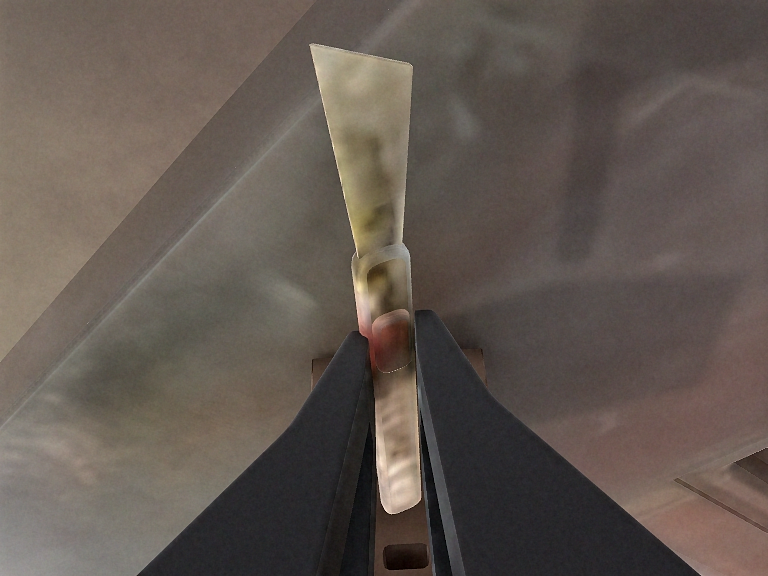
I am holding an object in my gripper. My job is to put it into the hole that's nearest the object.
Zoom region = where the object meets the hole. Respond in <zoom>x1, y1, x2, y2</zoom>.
<zoom>290, 386, 480, 576</zoom>
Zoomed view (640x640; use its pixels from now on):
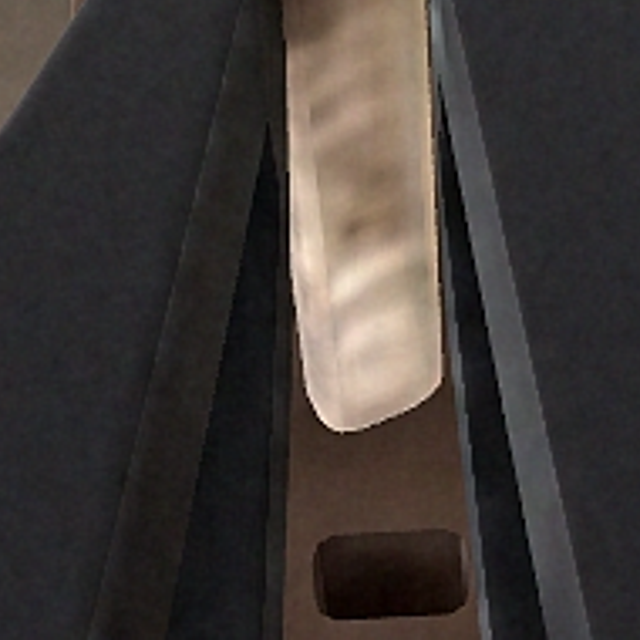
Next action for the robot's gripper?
Twist the object 21° clockwise, as seen from its rear end. Shift the object 5.5 mm nearer to the camera. Then push it straight in.
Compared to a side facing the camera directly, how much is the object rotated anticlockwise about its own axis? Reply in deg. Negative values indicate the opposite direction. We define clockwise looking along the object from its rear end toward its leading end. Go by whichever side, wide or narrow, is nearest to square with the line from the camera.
19
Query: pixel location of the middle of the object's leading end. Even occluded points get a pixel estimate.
(376, 399)
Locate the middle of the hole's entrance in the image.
(390, 574)
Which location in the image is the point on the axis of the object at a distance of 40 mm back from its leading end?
(343, 26)
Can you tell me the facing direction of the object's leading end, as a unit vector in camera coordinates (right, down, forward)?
[0.06, 0.67, 0.74]
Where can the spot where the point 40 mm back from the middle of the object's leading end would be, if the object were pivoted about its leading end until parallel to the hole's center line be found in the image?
(344, 27)
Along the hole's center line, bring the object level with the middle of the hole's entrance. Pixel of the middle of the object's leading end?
(384, 493)
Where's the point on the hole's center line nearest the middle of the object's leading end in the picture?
(382, 482)
